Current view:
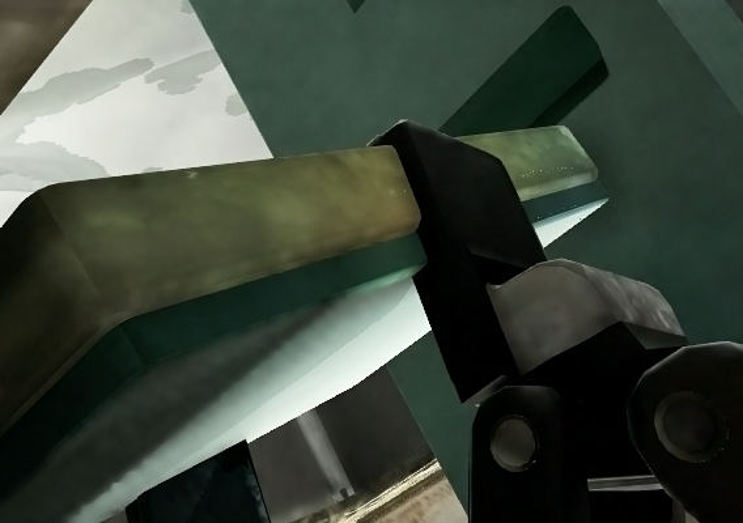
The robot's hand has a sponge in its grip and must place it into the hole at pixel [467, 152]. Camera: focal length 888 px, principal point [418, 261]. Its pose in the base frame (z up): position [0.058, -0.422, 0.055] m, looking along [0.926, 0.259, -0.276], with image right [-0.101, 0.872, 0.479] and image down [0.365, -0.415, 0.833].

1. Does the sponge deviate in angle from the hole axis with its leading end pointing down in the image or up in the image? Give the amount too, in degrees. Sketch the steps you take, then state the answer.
Leading end at [450, 266]
50 mm back along its center line: [306, 322]
If it were straight, that would be at [263, 302]
The difference has a component of 21.7 px down in the image
At about 6.24 px/mm, that's 21.7 / 6.24 = 3.5 mm
Its tail end leans asin(3.5 / 50) = 4° that way, so its leading end points up in the image
Answer: 4 deg up

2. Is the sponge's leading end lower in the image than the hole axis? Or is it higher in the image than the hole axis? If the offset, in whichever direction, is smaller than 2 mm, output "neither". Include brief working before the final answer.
Leading end at [450, 266], hole at [467, 152]
Gap along the axis ≈ 18.3 mm
Pushed straight in, it lands at [501, 256]
Its miss has a component of 107.1 px down in the image
Scale that way ≈ 4.5 px/mm
Offset = 107.1 / 4.5 = 23.8 mm
Answer: lower

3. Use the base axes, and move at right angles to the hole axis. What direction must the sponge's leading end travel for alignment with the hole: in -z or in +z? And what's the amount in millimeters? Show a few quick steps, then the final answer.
Move down in the image ≈ -23.8 mm, along [0.40, -0.30, 0.86]
Move away from the camera ≈ 6.0 mm, along [0.69, -0.52, -0.50]
z: -23.8 × 0.86 + 6.0 × -0.5 = -23.5 mm
Answer: 23.5 mm -z

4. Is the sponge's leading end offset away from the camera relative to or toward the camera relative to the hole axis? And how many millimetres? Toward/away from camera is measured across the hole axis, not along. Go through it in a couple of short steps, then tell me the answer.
Leading end at [450, 266], hole at [467, 152]
Gap along the axis ≈ 18.3 mm
Pushed straight in, it lands at [501, 256]
Its miss has a component of 22.1 px toward the camera
Scale that way ≈ 3.67 px/mm
Offset = 22.1 / 3.67 = 6.0 mm
Answer: 6.0 mm toward

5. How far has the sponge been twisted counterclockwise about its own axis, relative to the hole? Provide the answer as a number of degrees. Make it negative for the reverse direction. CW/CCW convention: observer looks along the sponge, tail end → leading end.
-1

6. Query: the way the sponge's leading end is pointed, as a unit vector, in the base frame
[0.68, 0.72, -0.15]

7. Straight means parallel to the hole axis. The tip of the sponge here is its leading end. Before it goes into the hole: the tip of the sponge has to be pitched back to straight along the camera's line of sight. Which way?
Toward the lens

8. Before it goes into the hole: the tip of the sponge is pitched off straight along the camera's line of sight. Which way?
Away from the lens

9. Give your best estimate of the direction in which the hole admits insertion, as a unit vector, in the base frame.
[0.60, 0.80, 0.00]
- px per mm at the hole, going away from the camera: 3.6
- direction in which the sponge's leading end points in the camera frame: [0.48, -0.17, 0.86]
